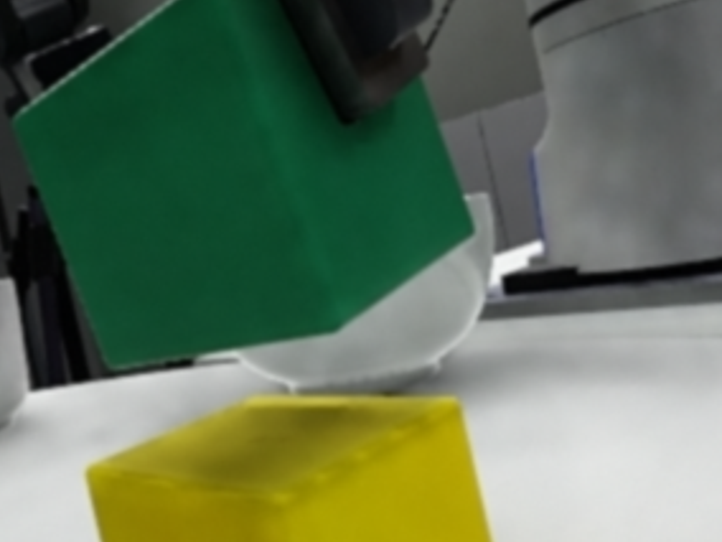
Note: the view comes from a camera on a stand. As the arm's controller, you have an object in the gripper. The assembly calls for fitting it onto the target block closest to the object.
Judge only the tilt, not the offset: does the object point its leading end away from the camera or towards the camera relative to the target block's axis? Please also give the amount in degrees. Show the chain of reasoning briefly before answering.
If it were straight, the object would be seen about 84° from end-on
It's seen about 80° from end-on
Its top leans 84 - 80 = 4° towards the camera, so its leading end points away from the camera
Answer: 4° away
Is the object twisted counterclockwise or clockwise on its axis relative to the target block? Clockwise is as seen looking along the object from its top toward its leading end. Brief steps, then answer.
Across its leading end, its midline runs from (190, 326) to (420, 278)
Matched to the target block, that would run from (197, 323) to (414, 282)
So it's rolled about 5° counterclockwise
Answer: counterclockwise
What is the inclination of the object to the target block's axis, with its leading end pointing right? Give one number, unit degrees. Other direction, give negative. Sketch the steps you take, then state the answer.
Leading end at (288, 306)
30 mm back along its center line: (229, 148)
If it were straight, that would be at (250, 142)
The difference has a component of 22.5 px left
At about 5.79 px/mm, that's 22.5 / 5.79 = 3.9 mm
Its top leans asin(3.9 / 30) = 7° that way, so its leading end points right
Answer: 7
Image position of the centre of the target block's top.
(262, 432)
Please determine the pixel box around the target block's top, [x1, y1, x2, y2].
[78, 393, 463, 498]
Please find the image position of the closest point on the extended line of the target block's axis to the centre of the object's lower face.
(235, 317)
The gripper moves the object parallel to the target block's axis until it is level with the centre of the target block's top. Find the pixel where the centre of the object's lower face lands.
(314, 421)
